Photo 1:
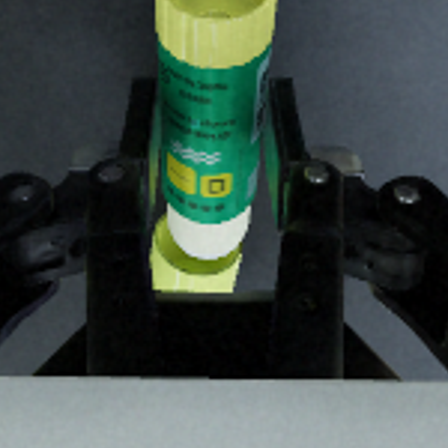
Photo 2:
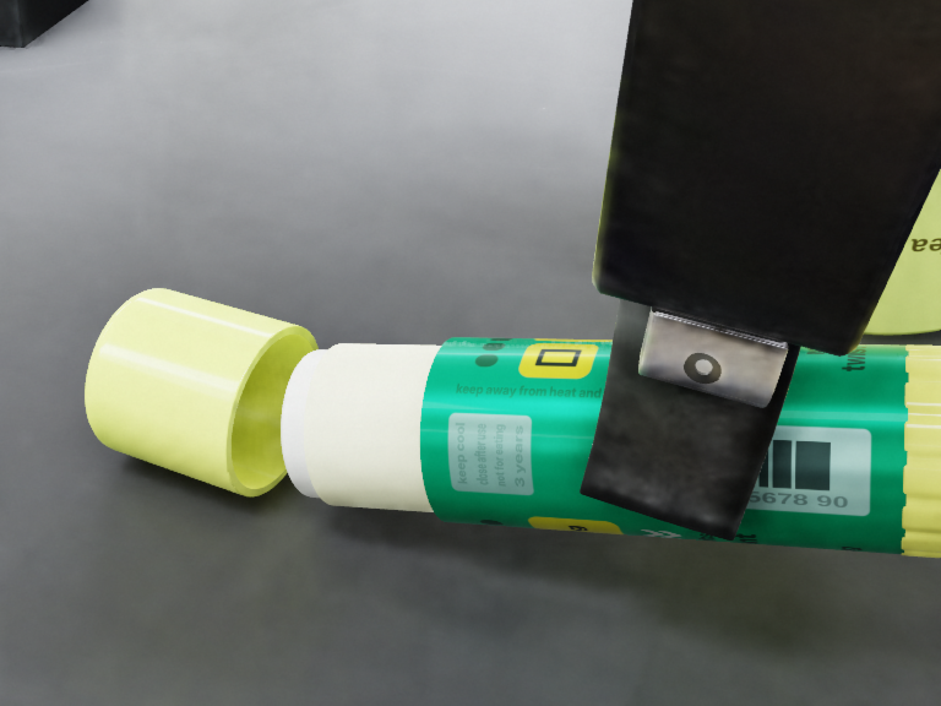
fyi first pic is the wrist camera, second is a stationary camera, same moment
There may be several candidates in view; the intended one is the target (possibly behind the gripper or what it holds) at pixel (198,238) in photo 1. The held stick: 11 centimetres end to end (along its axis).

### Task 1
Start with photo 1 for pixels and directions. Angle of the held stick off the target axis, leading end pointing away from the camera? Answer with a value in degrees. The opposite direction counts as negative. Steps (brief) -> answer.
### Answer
If it were straight, the held stick would be seen about 43° from end-on
It's seen about 31° from end-on
Its rear end leans 43 - 31 = 12° toward the camera, so its leading end points away from the camera
Answer: 12
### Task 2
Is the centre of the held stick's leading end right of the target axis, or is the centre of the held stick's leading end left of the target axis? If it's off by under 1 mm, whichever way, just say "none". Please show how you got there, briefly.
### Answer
Leading end at [207, 224], target at [198, 238]
Gap along the axis ≈ 8.5 mm
Pushed straight in, it lands at [204, 242]
Its miss has a component of 6.4 px right
Scale that way ≈ 2.93 px/mm
Offset = 6.4 / 2.93 = 2.2 mm
Answer: right
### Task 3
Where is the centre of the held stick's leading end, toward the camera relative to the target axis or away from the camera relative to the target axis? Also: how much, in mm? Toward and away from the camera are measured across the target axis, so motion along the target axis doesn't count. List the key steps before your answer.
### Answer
Photo 1: leading end at [207, 224], target at [198, 238]
Photo 2: leading end at [313, 423], target at [276, 411]
Let g be the gap along the axis, d the offset away from photo 1's camera, and s the offset to the right in photo 1
s ≈ 2.2 mm
In photo 1 it looks 4.7 mm out along the axis: 0.67 g + 0.74 d = 4.7
In photo 2 it looks 0.0 mm across the axis (down is positive): 0.86 d + 0.5 s = 0.0
Solving: g = 8.4 mm, d = -1.3 mm
Answer: toward, 1.3 mm
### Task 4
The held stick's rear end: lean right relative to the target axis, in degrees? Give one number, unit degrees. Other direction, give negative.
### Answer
-5
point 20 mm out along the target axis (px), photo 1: [206, 195]
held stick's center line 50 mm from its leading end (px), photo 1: [211, 131]
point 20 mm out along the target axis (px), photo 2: [379, 444]
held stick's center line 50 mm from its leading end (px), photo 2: [604, 436]
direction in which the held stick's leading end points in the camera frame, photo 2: [-0.94, -0.02, 0.33]
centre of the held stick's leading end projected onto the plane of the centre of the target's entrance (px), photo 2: [270, 409]
